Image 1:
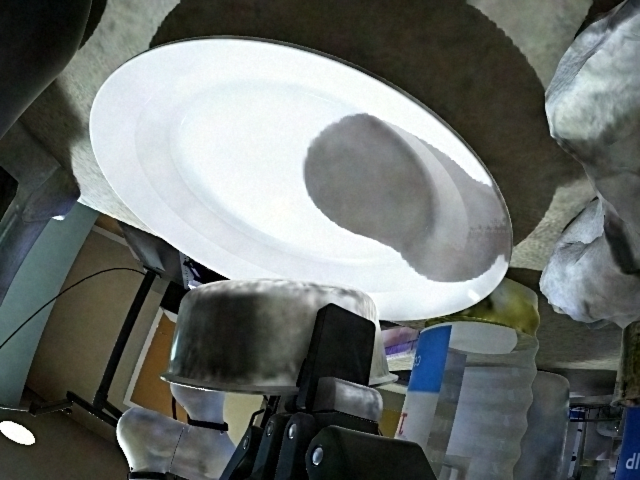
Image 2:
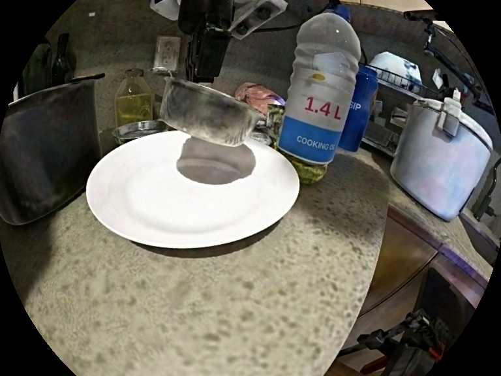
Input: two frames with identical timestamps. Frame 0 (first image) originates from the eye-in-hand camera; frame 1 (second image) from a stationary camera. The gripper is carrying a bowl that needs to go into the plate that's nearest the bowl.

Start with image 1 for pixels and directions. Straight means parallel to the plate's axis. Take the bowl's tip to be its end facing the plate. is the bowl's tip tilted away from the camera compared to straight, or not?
no
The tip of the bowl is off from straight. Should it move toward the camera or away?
away
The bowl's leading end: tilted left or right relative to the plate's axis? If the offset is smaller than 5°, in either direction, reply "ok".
Left
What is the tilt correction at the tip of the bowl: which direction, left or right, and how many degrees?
Right, 19°
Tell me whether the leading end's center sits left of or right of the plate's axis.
Right
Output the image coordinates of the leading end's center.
(277, 296)
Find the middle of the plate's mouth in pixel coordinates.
(276, 240)
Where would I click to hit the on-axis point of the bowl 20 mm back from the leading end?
(277, 336)
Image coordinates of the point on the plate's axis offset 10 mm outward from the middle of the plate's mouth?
(269, 257)
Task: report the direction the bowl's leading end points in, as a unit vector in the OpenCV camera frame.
[-0.02, -0.94, 0.34]
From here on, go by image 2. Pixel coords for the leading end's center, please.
(199, 131)
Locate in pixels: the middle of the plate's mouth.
(191, 158)
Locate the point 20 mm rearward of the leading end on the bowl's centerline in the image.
(206, 114)
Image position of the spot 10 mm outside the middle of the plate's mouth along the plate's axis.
(191, 150)
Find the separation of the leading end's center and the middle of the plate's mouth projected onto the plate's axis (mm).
28.6
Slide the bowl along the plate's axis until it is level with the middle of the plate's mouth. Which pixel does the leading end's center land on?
(198, 155)
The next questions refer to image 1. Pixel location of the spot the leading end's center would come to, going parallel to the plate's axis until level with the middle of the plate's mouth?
(295, 246)
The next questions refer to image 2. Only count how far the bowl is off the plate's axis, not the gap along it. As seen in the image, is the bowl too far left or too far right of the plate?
Too far right
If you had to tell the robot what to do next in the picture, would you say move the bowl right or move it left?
I'd say move it left.
